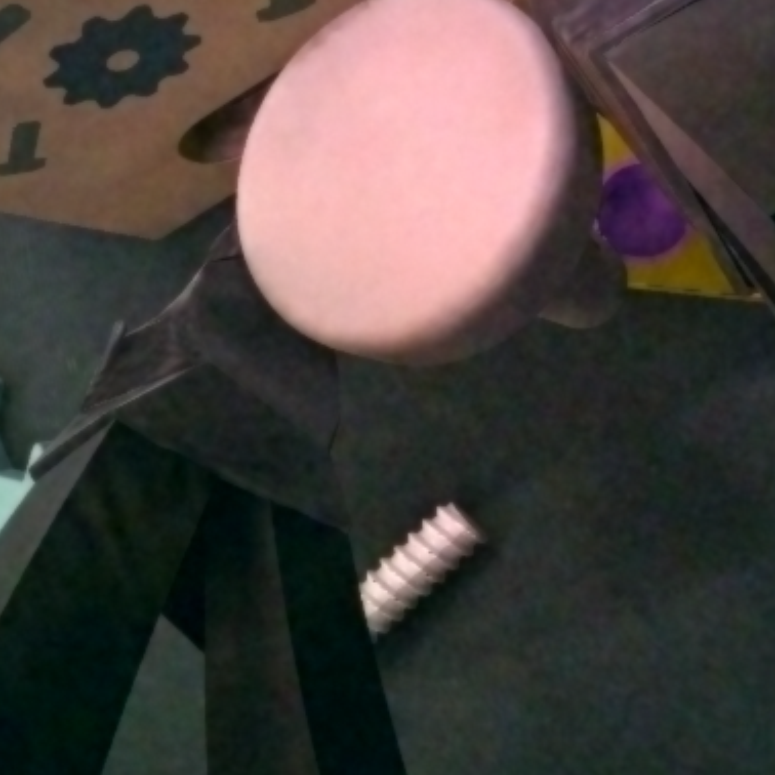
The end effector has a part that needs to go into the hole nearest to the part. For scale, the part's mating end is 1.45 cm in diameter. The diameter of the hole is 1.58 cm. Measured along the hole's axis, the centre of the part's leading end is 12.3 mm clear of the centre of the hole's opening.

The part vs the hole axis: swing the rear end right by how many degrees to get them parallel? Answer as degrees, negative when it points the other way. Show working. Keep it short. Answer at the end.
Lower end at (584, 283)
50 mm back along its center line: (409, 170)
If it were straight, that would be at (536, 262)
The difference has a component of 135.9 px left
At about 11.4 px/mm, that's 135.9 / 11.4 = 11.9 mm
Its rear end leans asin(11.9 / 50) = 14° that way, so its lower end points right
=> 14
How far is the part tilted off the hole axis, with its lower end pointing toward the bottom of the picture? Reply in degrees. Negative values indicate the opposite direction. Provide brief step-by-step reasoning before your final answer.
Lower end at (584, 283)
50 mm back along its center line: (409, 170)
If it were straight, that would be at (536, 262)
The difference has a component of 97.3 px toward the top of the picture
At about 11.67 px/mm, that's 97.3 / 11.67 = 8.3 mm
Its rear end leans asin(8.3 / 50) = 10° that way, so its lower end points toward the bottom of the picture
=> 10
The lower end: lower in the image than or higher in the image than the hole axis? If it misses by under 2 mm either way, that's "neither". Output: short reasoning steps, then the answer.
Lower end at (584, 283), hole at (643, 209)
Gap along the axis ≈ 12.3 mm
Pushed straight in, it lands at (590, 286)
Its miss has a component of 75.9 px toward the bottom of the picture
Scale that way ≈ 5.99 px/mm
Offset = 75.9 / 5.99 = 12.7 mm
=> Lower
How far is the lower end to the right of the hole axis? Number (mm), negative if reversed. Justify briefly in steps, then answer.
Lower end at (584, 283), hole at (643, 209)
Gap along the axis ≈ 12.3 mm
Pushed straight in, it lands at (590, 286)
Its miss has a component of 53.6 px left
Scale that way ≈ 6.01 px/mm
Offset = 53.6 / 6.01 = 8.9 mm
=> -8.9
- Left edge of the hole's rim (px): (595, 210)
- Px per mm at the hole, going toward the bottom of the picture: 5.9
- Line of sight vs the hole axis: 8°
